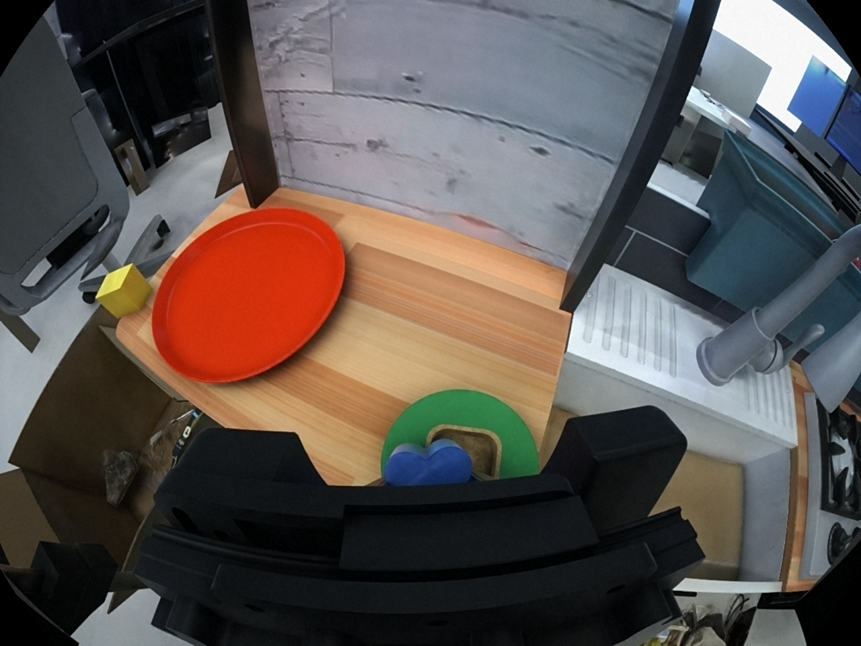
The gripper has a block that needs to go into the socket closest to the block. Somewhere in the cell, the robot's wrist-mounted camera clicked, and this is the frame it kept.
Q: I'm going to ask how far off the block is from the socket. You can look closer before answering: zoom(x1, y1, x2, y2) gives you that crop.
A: zoom(300, 330, 540, 570)
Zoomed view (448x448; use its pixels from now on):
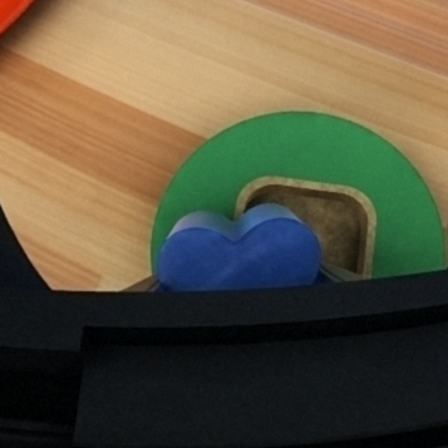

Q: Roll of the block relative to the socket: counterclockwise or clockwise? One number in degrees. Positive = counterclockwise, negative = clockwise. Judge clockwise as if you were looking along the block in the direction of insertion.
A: +15.7

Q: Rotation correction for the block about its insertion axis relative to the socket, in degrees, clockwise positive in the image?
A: +15.7

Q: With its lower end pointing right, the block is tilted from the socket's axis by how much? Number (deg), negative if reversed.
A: +1.1

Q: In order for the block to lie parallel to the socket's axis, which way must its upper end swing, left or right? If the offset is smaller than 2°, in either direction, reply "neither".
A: neither

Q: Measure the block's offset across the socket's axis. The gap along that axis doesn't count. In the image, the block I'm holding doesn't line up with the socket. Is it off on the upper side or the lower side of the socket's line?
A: lower

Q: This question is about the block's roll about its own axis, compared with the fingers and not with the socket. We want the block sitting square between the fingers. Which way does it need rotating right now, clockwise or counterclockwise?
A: It needs rotating clockwise, by 3.4°.

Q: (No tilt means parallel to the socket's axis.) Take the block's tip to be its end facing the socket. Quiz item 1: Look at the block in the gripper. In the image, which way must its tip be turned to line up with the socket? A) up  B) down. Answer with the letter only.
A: B

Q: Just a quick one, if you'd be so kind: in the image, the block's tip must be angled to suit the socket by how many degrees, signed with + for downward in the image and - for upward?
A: +17.3°
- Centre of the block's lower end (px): (239, 270)
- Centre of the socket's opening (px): (302, 249)
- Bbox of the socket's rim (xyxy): [228, 179, 370, 318]
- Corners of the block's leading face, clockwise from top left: (167, 213), (297, 199), (311, 322), (181, 336)
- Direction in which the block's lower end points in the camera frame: [-0.02, 0.25, 0.97]
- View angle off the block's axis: 10.8°

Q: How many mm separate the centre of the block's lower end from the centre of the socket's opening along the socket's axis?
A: Can't tell exactly from nearly end-on: about 0 to 16 mm. A side view would settle it.
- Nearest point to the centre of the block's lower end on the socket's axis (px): (305, 245)
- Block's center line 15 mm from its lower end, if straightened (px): (242, 263)
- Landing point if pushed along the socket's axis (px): (238, 272)
